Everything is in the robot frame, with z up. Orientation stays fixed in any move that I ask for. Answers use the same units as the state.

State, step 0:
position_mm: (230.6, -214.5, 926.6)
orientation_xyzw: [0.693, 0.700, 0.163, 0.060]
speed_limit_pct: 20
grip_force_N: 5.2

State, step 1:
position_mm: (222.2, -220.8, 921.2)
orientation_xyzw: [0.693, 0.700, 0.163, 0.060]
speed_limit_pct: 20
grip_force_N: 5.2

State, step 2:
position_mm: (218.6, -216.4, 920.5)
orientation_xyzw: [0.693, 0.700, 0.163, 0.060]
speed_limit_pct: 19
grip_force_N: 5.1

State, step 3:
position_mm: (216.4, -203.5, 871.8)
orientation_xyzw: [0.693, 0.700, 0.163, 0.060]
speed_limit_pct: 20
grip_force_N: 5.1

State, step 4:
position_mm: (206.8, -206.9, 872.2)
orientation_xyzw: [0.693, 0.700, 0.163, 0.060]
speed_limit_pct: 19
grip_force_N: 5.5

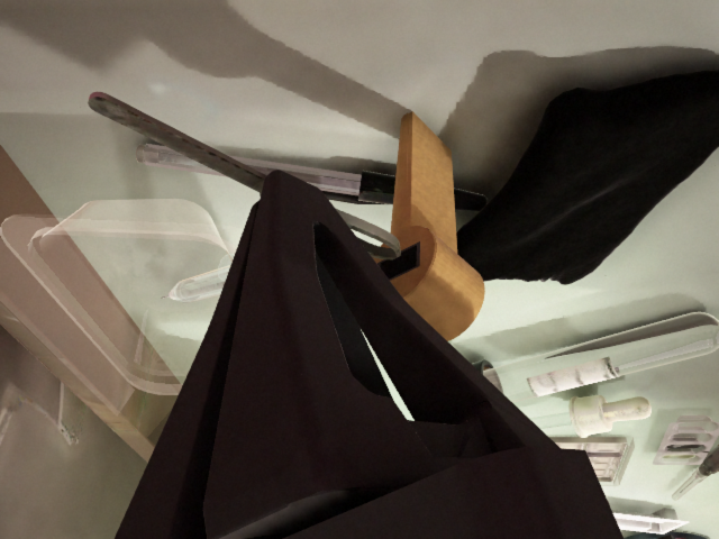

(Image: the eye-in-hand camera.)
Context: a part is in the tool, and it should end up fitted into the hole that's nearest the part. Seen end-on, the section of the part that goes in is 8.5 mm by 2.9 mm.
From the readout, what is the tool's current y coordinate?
-206.9

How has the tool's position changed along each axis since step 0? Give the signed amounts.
(-23.8, 7.6, -54.4)
